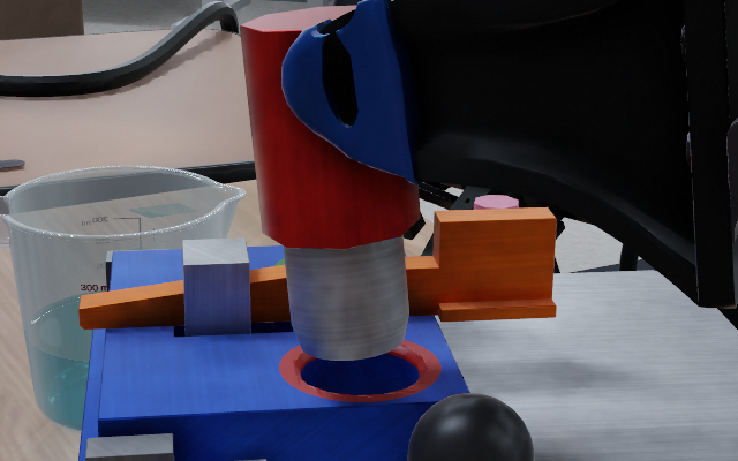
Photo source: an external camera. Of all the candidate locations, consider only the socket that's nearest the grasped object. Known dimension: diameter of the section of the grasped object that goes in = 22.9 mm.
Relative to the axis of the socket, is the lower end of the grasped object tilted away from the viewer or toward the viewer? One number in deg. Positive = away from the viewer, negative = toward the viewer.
-3

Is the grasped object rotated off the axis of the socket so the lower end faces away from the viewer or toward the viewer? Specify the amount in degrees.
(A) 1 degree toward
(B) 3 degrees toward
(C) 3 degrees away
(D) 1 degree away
B

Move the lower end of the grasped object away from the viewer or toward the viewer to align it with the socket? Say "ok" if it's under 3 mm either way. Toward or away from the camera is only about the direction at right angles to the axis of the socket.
Away

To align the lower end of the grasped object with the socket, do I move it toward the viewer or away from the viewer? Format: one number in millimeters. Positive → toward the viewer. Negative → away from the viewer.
-9.7

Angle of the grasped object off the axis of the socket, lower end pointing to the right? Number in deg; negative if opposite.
+5

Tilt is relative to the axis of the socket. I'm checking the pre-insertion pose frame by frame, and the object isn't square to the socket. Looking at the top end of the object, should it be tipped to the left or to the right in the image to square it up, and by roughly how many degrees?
To the right, about 5°

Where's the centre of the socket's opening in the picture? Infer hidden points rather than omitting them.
(360, 366)

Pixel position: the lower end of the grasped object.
(352, 341)

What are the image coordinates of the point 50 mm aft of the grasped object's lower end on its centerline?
(328, 89)

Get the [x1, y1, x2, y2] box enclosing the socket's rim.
[297, 340, 423, 393]

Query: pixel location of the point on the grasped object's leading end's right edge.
(406, 337)

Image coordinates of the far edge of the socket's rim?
(360, 340)

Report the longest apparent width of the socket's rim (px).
126 px

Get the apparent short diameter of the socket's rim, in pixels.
53 px

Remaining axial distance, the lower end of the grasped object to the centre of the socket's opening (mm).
9.7 mm

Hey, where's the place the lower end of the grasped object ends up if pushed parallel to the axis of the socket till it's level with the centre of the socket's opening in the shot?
(352, 386)

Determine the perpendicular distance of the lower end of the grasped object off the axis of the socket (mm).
9.9 mm
